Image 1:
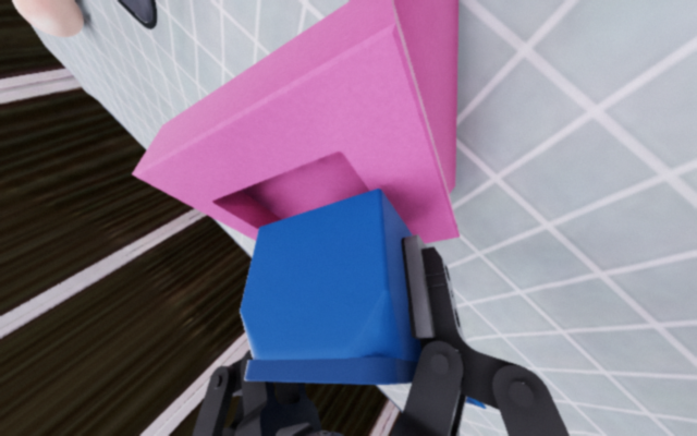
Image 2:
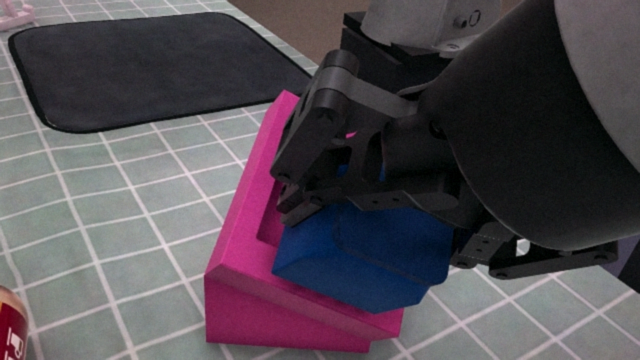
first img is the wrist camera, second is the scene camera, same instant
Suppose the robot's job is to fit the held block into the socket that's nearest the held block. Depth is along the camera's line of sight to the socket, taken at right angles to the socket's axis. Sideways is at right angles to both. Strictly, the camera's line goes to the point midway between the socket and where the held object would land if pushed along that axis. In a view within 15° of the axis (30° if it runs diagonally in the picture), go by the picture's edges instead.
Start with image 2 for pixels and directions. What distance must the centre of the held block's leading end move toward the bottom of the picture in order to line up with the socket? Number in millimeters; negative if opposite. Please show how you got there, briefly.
Leading end at (338, 239), socket at (326, 208)
Gap along the axis ≈ 5.5 mm
Pushed straight in, it lands at (333, 242)
Its miss has a component of 32.8 px toward the bottom of the picture
Scale that way ≈ 1.84 px/mm
Offset = 32.8 / 1.84 = 17.8 mm
So: -17.8

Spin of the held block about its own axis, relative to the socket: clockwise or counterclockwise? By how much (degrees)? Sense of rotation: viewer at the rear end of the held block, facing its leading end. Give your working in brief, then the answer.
Across its leading end, its midline runs from (286, 217) to (386, 260)
Matched to the socket, that would run from (287, 216) to (386, 261)
So it's rolled about 1° counterclockwise
So: Counterclockwise, 1 degree

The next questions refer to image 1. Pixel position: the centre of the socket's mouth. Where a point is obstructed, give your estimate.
(314, 219)

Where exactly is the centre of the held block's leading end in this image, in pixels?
(347, 239)

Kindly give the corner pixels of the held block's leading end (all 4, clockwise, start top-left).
(257, 227), (380, 186), (423, 250), (328, 268)

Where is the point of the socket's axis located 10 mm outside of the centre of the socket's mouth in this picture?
(312, 237)

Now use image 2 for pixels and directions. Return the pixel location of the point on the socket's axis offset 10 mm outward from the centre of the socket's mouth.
(335, 202)

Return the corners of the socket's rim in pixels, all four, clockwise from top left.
(291, 133), (387, 182), (364, 285), (255, 238)

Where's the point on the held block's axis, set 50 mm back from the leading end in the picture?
(390, 213)

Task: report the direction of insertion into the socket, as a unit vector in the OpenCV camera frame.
[-0.44, 0.33, 0.84]

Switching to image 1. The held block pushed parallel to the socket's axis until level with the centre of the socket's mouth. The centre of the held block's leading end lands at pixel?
(347, 230)

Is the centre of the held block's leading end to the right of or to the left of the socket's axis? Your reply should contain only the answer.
Right

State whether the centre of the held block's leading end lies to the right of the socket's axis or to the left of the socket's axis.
Right

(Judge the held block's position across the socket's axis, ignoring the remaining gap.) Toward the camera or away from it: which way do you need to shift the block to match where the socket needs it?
Toward
